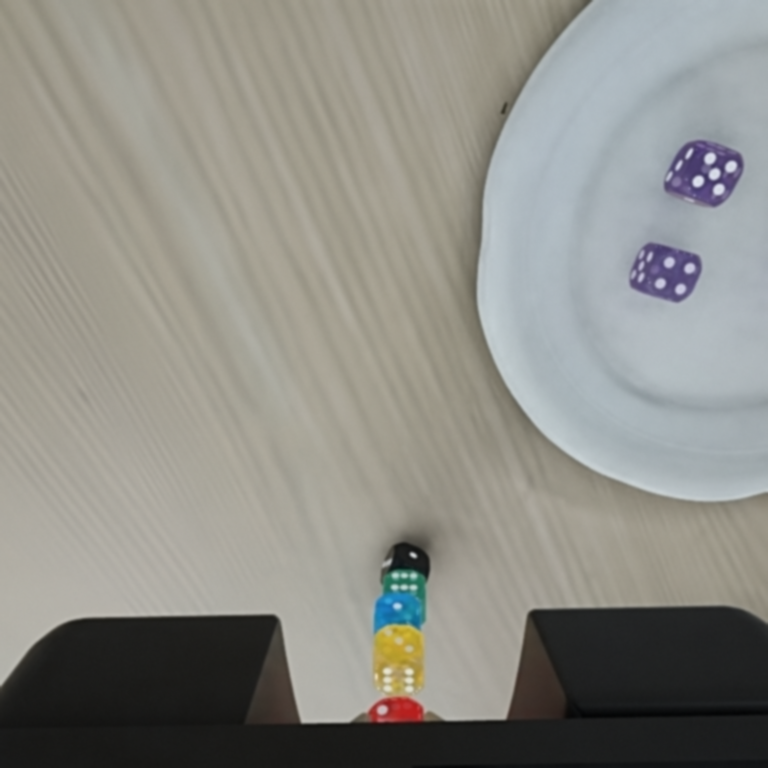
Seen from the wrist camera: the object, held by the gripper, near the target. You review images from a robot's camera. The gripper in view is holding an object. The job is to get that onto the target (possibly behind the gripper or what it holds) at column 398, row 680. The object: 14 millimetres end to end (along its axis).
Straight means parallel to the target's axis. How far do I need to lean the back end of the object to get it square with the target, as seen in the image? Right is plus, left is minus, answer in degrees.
-2.7°

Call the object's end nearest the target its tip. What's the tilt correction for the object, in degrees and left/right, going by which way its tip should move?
2.7° right

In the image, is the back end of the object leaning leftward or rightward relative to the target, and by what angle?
Rightward, 2.7°

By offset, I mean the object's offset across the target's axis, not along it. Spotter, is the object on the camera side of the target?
No
